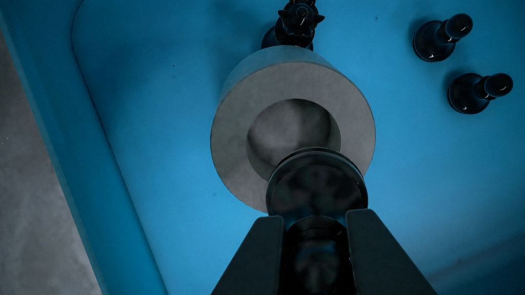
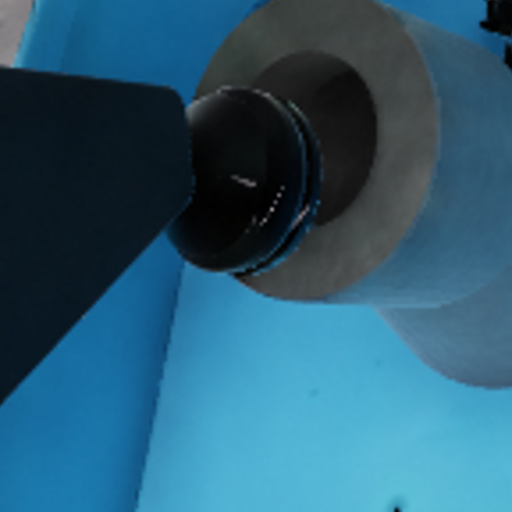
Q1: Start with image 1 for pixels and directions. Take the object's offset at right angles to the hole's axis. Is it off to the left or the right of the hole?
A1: right
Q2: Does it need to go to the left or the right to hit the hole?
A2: left
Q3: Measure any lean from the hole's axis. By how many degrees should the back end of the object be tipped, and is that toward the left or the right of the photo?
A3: 7°, toward the right.
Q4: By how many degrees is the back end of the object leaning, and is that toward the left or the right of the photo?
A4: 7°, toward the left.
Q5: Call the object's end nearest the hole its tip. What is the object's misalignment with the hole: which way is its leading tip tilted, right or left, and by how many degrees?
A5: Right, 7 degrees
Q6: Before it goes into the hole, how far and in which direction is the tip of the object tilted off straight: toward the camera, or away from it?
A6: 3° away from the camera
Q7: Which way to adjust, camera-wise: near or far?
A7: Near.
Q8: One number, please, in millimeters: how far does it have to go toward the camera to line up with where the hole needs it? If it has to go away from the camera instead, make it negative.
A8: +6.7 mm
